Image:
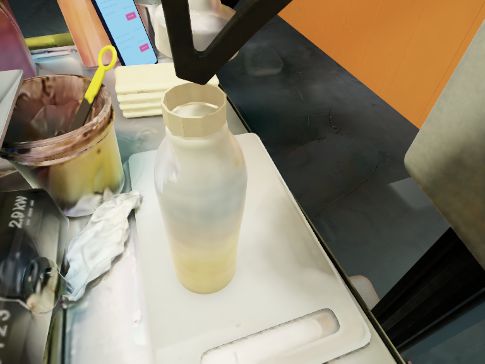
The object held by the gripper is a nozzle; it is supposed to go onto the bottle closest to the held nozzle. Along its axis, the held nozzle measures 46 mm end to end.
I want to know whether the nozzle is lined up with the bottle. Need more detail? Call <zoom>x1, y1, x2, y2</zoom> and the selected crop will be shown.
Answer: <zoom>100, 0, 270, 170</zoom>
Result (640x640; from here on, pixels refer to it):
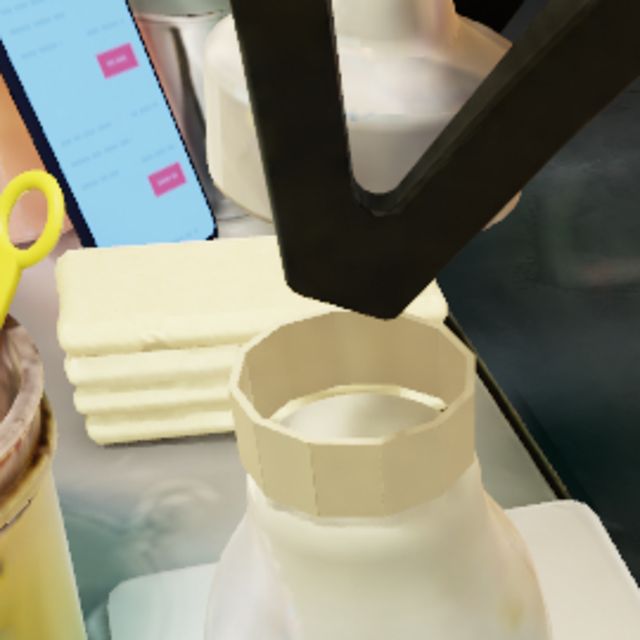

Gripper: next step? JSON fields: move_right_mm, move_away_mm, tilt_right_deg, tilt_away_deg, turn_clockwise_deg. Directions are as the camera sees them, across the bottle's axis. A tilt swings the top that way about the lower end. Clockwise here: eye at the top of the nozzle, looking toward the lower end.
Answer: {"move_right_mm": -3.9, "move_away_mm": 0.2, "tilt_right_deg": -5, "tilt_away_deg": -1, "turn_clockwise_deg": 0}

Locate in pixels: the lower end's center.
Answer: (366, 179)

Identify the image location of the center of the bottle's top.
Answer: (354, 370)

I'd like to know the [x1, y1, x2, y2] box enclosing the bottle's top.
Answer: [229, 306, 476, 445]

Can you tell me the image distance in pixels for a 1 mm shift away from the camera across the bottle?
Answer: 3.6

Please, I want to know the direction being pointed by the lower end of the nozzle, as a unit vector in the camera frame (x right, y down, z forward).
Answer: [-0.13, 0.69, 0.71]

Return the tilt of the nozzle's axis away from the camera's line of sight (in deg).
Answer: 67°

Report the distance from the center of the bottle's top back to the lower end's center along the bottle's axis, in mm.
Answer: 30.3 mm

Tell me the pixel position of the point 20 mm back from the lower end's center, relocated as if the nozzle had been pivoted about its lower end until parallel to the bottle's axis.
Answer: (355, 22)

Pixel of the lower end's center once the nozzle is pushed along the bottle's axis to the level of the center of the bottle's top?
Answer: (378, 370)
